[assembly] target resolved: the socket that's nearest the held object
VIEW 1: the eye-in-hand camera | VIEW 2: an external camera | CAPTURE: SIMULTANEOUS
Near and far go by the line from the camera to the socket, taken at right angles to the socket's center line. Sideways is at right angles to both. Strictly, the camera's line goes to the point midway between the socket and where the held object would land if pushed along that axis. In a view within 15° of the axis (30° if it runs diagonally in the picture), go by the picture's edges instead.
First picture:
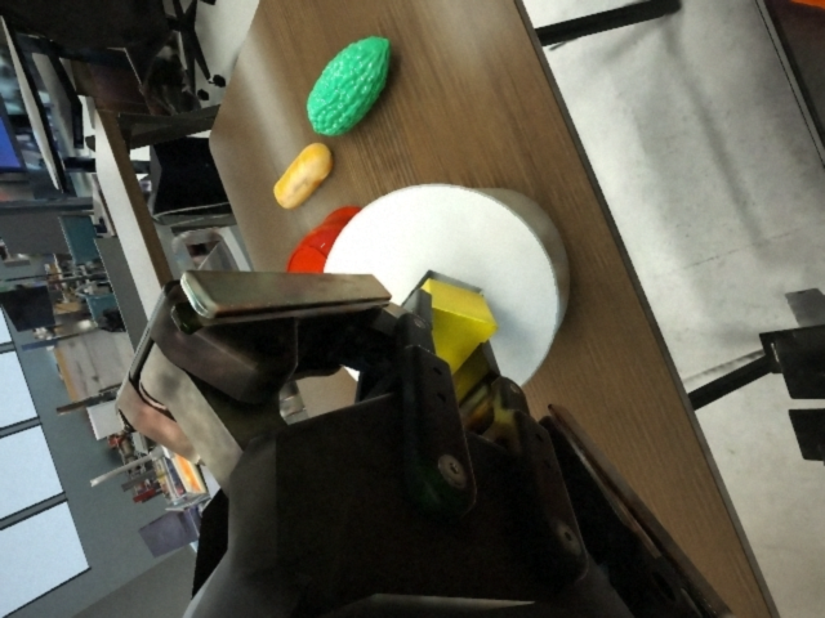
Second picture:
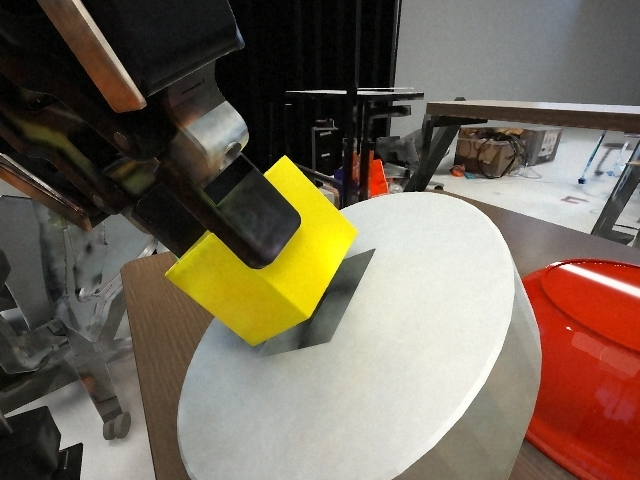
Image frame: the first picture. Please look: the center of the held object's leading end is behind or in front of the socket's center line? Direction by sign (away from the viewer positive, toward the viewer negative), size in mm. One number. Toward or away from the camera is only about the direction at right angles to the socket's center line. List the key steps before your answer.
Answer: The first picture: leading end at (431, 316), socket at (432, 309)
The second picture: leading end at (307, 287), socket at (318, 301)
Let g be the gap along the axis, d the offset away from the first picture's camera, and s the offset to the right in the first picture
s ≈ 1.1 mm
In the first picture it looks 3.0 mm out along the axis: 0.28 g + 0.96 d - 0.01 s = 3.0
In the second picture it looks 6.1 mm out along the axis: 0.83 g + 0.39 d + 0.4 s = 6.1
Solving: g = 6.2 mm, d = 1.3 mm
Answer: +1.3

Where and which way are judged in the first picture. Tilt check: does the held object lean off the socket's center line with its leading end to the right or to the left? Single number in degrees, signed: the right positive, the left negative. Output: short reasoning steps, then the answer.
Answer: Leading end at (431, 316)
20 mm back along its center line: (432, 333)
If it were straight, that would be at (425, 327)
The difference has a component of 9.0 px to the right
At about 2.21 px/mm, that's 9.0 / 2.21 = 4.1 mm
Its rear end leans asin(4.1 / 20) = 12° that way, so its leading end points to the left
Answer: -12

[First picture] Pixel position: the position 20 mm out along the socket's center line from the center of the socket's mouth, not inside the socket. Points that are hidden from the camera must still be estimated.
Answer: (426, 320)

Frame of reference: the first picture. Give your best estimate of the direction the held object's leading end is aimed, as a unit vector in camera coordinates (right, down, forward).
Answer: [0.03, -0.37, 0.93]

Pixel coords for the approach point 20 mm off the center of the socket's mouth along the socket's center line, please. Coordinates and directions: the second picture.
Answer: (286, 262)

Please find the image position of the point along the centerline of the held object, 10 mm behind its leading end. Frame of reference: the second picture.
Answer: (287, 268)

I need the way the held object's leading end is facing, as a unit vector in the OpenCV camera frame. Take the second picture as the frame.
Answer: [0.67, 0.68, 0.29]

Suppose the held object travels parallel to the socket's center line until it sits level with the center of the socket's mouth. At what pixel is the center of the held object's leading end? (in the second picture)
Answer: (316, 298)

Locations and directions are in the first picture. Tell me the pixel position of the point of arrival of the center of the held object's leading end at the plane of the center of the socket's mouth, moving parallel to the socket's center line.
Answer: (433, 312)

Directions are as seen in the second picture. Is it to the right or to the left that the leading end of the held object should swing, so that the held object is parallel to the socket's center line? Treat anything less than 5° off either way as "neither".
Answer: left
